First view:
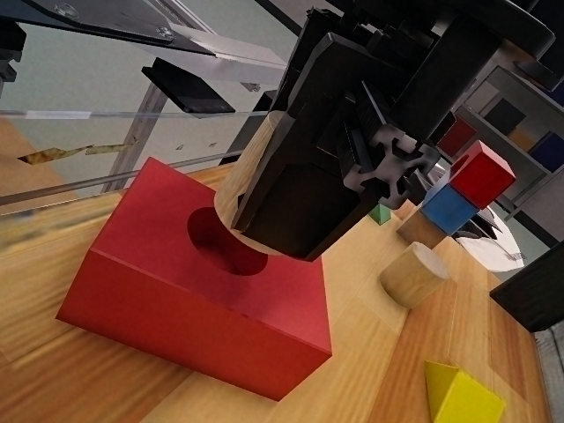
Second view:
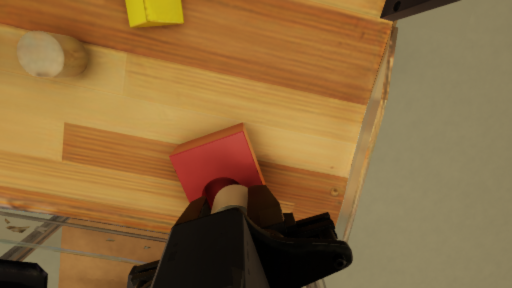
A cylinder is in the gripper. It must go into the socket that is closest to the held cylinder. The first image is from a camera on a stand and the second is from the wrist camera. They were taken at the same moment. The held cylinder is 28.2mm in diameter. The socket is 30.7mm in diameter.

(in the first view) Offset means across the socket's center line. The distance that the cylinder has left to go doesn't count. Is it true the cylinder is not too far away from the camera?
Yes

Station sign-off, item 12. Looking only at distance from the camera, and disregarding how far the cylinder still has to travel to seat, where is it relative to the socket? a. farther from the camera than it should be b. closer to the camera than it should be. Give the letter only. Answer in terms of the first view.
b

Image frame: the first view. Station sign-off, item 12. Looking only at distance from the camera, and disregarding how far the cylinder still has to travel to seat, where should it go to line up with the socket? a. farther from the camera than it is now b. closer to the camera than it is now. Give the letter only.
a
